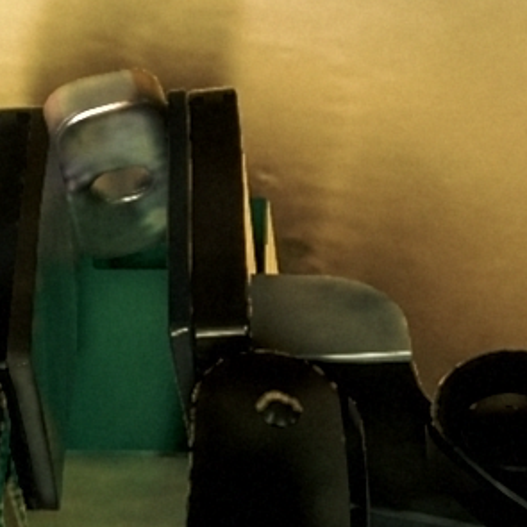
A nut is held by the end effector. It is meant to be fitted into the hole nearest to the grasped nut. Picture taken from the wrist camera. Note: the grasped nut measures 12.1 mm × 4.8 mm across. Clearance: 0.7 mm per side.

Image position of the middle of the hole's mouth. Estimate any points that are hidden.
(153, 245)
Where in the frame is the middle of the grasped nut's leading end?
(130, 236)
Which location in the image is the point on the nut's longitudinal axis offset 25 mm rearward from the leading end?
(102, 94)
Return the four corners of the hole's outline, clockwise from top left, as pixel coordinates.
(95, 221), (214, 220), (212, 270), (91, 270)
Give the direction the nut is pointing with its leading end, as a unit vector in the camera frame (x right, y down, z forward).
[0.12, 0.63, 0.77]
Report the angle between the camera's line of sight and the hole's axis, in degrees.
29°
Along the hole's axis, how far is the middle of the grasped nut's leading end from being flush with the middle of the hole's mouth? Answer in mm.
3 mm
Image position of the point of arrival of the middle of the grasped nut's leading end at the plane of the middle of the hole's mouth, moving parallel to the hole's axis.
(134, 252)
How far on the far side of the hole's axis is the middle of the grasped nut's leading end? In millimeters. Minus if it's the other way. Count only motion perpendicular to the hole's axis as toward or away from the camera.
0
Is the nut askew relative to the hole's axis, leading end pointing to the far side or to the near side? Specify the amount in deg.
Near side, 4°
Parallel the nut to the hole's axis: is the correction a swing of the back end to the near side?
Yes
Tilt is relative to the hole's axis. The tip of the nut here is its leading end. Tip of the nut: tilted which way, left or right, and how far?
2° to the left
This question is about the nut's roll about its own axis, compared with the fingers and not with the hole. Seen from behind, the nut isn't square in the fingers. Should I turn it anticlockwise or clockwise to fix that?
clockwise
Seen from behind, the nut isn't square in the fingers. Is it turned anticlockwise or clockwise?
anticlockwise
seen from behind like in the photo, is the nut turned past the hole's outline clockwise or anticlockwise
anticlockwise
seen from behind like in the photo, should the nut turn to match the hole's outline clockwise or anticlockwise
clockwise
